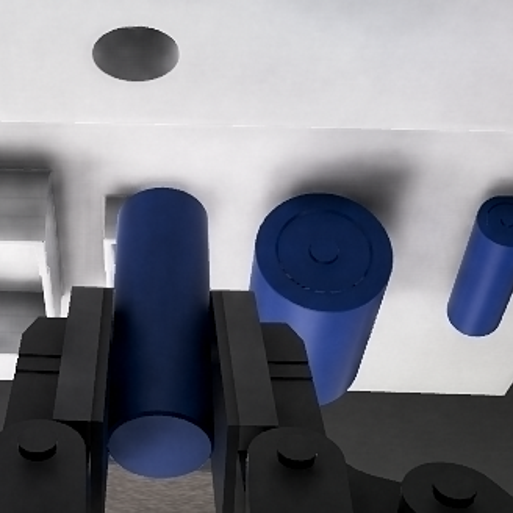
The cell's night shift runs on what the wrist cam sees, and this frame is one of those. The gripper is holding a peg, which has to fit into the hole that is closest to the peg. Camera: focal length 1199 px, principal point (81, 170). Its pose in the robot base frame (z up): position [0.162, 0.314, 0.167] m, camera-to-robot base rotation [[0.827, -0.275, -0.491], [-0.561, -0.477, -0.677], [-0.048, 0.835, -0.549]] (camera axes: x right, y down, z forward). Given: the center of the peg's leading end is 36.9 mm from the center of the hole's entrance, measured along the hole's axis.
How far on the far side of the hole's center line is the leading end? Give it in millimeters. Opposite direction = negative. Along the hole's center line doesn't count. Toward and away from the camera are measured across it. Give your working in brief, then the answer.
Leading end at (162, 219), hole at (136, 54)
Gap along the axis ≈ 36.9 mm
Pushed straight in, it lands at (164, 56)
Its miss has a component of 1.2 px farther from the camera
Scale that way ≈ 3.25 px/mm
Offset = 1.2 / 3.25 = 0.4 mm
=> +0.4
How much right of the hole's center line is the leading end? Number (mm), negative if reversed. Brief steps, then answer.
Leading end at (162, 219), hole at (136, 54)
Gap along the axis ≈ 36.9 mm
Pushed straight in, it lands at (164, 56)
Its miss has a component of 28.6 px right
Scale that way ≈ 5.16 px/mm
Offset = 28.6 / 5.16 = 5.5 mm
=> +5.5
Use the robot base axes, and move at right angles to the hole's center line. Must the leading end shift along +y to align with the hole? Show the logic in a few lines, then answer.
Move right ≈ -5.5 mm, along [0.85, -0.53, 0.00]
Move farther from the camera ≈ -0.4 mm, along [-0.53, -0.85, 0.00]
y: -5.5 × -0.53 + -0.4 × -0.85 = 3.3 mm
=> Yes
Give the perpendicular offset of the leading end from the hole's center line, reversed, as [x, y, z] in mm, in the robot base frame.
[-4.5, 3.3, 0.0]
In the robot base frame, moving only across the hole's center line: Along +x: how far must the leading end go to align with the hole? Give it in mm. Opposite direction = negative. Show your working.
Move right ≈ -5.5 mm, along [0.85, -0.53, 0.00]
Move farther from the camera ≈ -0.4 mm, along [-0.53, -0.85, 0.00]
x: -5.5 × 0.85 + -0.4 × -0.53 = -4.5 mm
=> -4.5
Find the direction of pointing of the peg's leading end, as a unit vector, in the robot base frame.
[-0.14, -0.24, -0.96]
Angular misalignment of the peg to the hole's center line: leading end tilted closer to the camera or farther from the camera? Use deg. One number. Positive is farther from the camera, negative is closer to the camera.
+16
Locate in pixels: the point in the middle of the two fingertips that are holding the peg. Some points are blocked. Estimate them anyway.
(160, 362)
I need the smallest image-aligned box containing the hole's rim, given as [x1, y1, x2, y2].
[92, 26, 179, 81]
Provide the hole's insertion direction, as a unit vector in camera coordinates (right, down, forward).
[0.05, -0.83, 0.55]
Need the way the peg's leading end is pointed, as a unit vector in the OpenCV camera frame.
[0.06, -0.65, 0.76]
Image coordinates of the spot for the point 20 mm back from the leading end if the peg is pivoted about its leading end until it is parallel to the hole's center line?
(161, 321)
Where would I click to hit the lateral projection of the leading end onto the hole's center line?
(131, 217)
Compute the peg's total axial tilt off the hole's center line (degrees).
16
